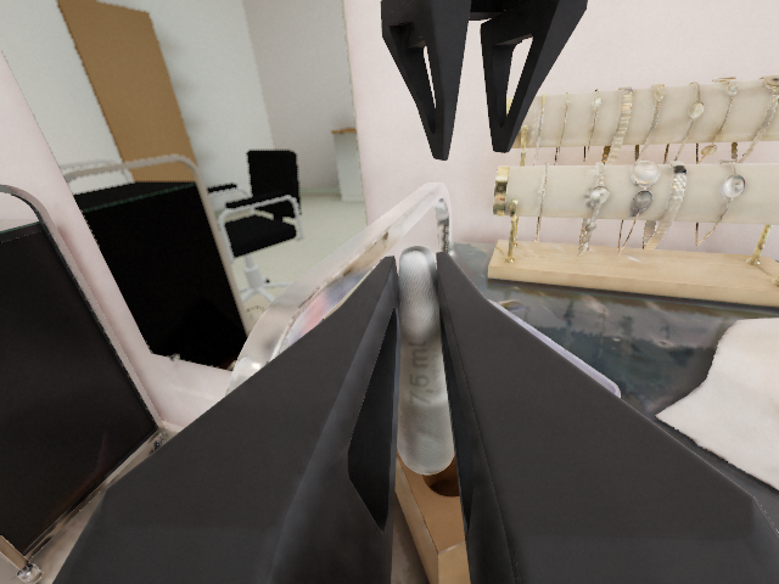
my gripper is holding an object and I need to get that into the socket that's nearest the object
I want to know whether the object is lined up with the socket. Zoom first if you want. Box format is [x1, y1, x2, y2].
[250, 244, 590, 584]
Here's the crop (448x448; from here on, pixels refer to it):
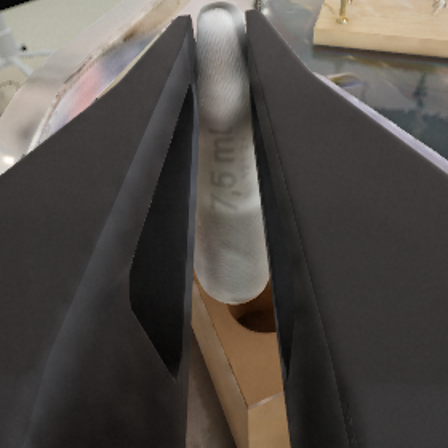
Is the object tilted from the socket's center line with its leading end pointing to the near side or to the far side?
Far side
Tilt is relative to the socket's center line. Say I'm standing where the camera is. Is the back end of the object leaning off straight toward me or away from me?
Toward
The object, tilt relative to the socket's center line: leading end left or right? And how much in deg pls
0 degrees
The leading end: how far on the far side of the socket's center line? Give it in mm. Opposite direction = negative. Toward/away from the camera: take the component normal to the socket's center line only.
-8.0
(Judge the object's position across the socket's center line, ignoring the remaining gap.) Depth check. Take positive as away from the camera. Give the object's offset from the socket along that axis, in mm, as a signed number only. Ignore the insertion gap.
-8.0
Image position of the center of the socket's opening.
[262, 297]
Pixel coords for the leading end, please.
[233, 271]
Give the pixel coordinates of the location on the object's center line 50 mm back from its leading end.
[225, 151]
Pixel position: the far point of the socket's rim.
[260, 266]
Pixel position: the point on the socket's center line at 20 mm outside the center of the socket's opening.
[262, 256]
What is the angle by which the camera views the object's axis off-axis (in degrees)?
31 degrees
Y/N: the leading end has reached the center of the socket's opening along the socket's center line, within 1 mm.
No
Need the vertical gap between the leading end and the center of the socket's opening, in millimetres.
22.7 mm
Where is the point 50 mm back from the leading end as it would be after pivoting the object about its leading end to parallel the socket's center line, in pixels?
[227, 135]
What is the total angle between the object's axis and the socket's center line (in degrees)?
7 degrees
